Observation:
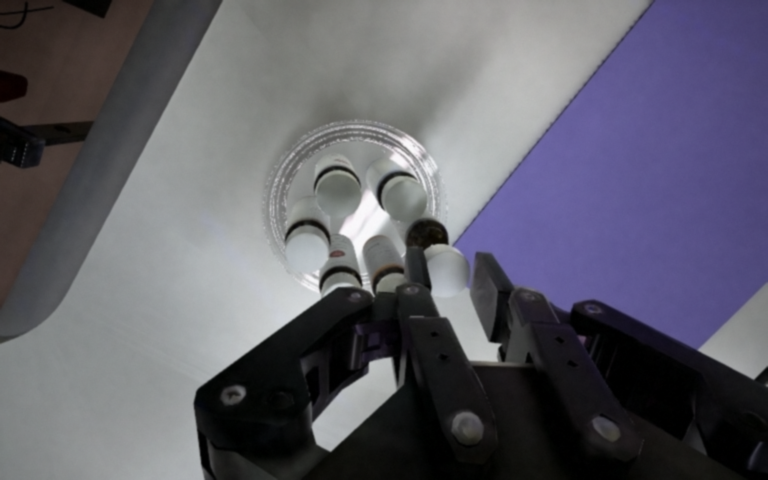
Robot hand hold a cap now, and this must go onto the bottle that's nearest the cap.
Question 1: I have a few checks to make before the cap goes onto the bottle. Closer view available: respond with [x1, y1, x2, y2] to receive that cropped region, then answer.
[380, 200, 480, 300]
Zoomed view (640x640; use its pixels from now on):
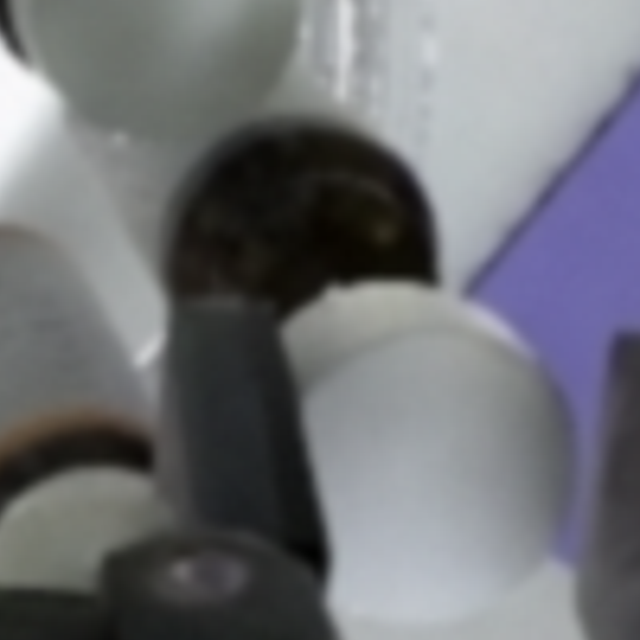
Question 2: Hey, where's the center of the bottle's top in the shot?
(334, 298)
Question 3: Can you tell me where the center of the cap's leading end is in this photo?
(380, 419)
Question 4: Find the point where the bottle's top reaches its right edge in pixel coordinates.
(441, 292)
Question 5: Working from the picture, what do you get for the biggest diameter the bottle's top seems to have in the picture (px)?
222 px
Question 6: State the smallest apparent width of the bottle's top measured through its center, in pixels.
198 px
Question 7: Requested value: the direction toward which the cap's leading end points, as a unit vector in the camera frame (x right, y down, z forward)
[-0.10, -0.23, 0.97]
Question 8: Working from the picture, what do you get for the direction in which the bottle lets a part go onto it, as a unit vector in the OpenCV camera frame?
[-0.15, -0.32, 0.94]
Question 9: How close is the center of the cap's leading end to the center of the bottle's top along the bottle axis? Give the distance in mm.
27.0 mm
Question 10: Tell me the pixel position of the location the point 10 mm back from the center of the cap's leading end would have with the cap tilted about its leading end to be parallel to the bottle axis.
(421, 475)
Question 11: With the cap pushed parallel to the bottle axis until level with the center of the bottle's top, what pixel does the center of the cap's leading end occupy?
(287, 293)
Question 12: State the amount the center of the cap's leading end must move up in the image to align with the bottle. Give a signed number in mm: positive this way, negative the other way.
-0.6
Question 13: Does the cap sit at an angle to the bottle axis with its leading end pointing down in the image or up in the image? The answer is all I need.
down
